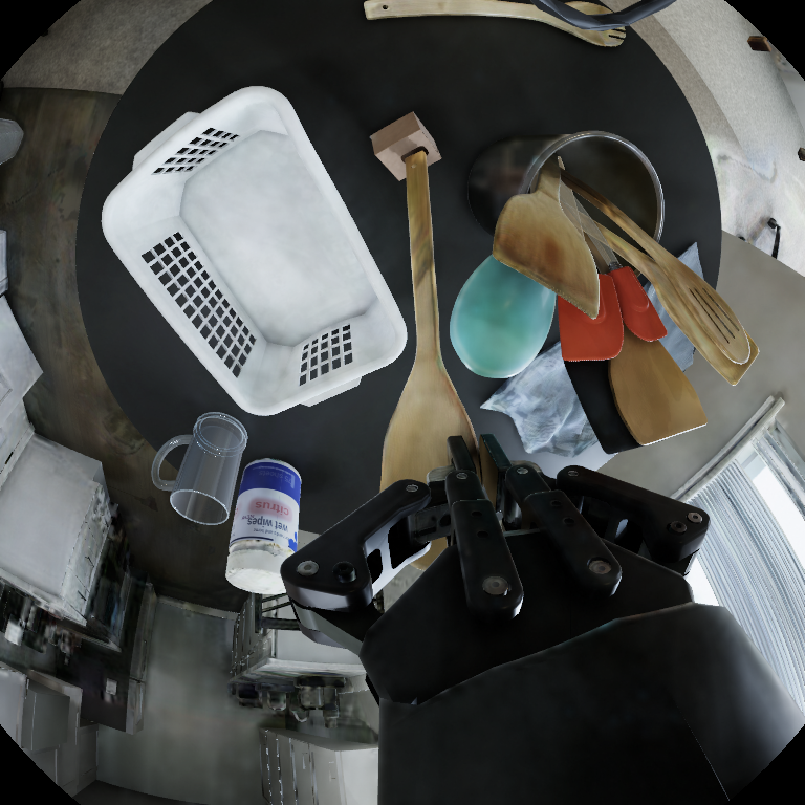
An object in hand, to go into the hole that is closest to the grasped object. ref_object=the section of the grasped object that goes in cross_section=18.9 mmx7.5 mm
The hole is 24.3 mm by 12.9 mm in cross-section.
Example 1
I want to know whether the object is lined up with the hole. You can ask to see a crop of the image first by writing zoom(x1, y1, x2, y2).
zoom(360, 120, 470, 230)
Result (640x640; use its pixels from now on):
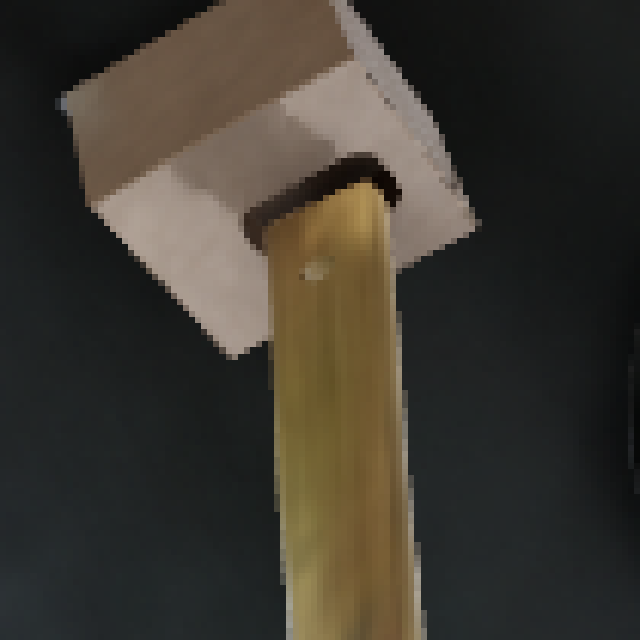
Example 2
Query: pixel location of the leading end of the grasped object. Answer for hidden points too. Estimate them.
(325, 212)
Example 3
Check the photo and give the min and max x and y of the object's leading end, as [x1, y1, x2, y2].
[265, 176, 385, 248]
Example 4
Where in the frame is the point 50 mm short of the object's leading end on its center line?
(337, 408)
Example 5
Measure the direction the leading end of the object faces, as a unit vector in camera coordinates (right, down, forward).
[-0.01, -0.96, 0.29]
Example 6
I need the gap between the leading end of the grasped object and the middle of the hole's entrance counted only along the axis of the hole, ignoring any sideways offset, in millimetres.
1.8 mm
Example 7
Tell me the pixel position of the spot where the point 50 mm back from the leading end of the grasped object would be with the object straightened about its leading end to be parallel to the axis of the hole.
(391, 409)
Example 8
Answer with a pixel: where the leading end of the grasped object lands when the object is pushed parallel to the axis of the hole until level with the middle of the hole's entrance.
(323, 206)
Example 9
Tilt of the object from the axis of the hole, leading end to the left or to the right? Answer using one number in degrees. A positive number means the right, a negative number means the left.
8
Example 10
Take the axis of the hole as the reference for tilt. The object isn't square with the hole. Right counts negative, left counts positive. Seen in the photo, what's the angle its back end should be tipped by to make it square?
-8°
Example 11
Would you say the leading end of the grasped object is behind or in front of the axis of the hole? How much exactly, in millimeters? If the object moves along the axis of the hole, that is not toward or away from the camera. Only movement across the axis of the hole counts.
in front, 0.5 mm
